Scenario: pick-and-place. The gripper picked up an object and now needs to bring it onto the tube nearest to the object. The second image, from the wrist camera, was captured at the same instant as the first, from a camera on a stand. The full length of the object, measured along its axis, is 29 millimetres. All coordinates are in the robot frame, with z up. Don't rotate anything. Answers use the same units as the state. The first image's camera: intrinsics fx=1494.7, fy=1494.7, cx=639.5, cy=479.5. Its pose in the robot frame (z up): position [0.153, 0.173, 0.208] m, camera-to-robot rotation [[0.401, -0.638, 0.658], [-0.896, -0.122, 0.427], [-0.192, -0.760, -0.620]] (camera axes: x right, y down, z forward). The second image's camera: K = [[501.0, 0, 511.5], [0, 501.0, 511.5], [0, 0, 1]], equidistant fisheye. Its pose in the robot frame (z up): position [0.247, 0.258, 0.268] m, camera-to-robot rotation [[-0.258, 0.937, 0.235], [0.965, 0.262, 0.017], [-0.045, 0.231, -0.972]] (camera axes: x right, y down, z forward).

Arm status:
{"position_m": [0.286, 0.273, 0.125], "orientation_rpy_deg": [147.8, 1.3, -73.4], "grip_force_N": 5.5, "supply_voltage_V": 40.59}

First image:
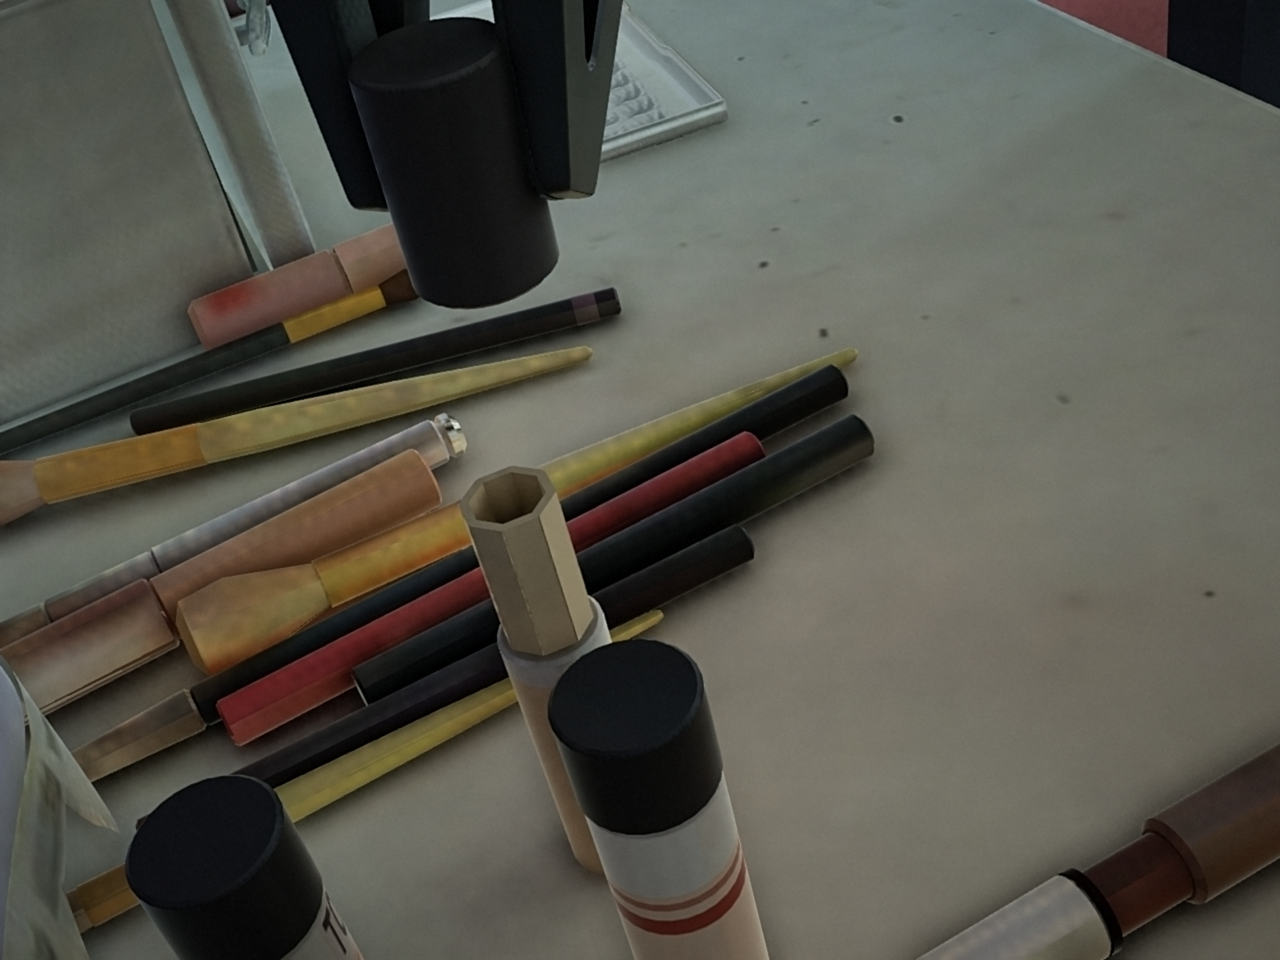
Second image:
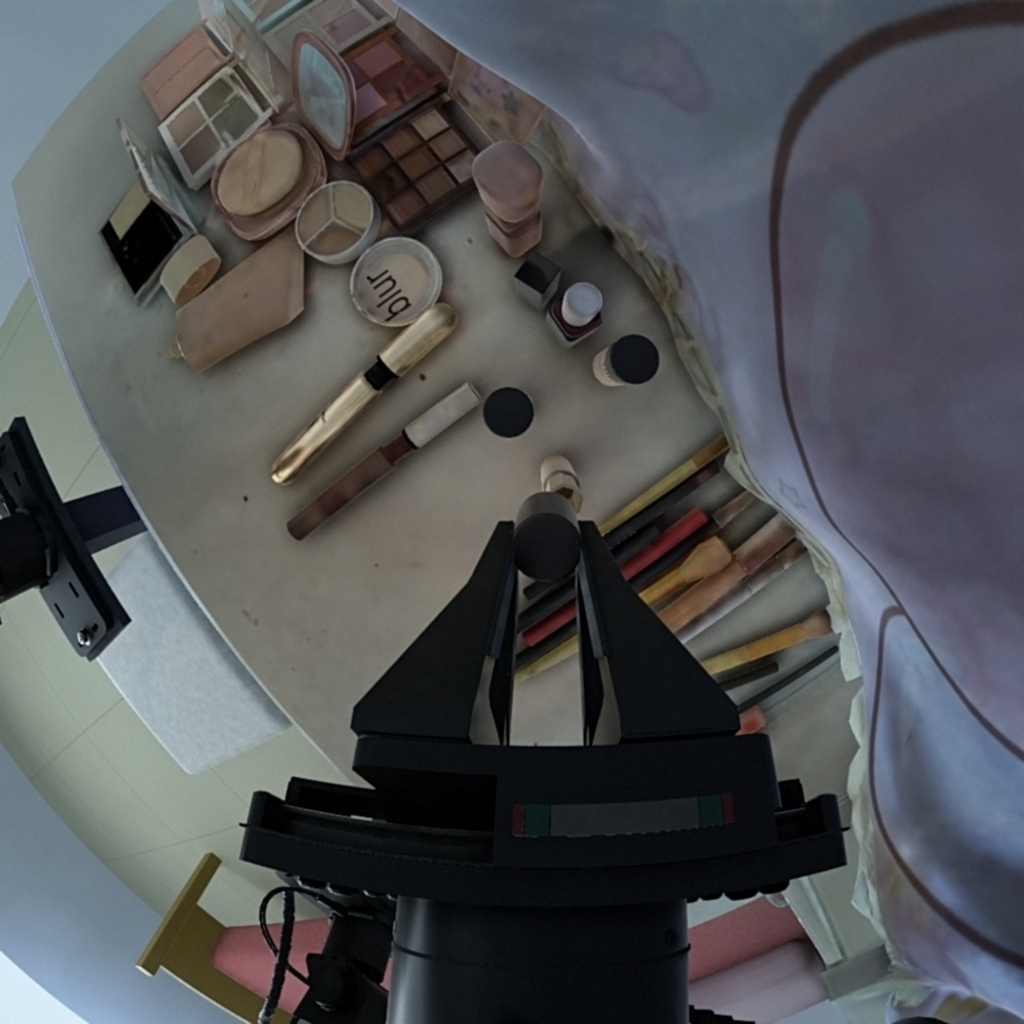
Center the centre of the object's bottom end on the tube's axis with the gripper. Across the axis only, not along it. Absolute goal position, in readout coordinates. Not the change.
[0.286, 0.281, 0.125]
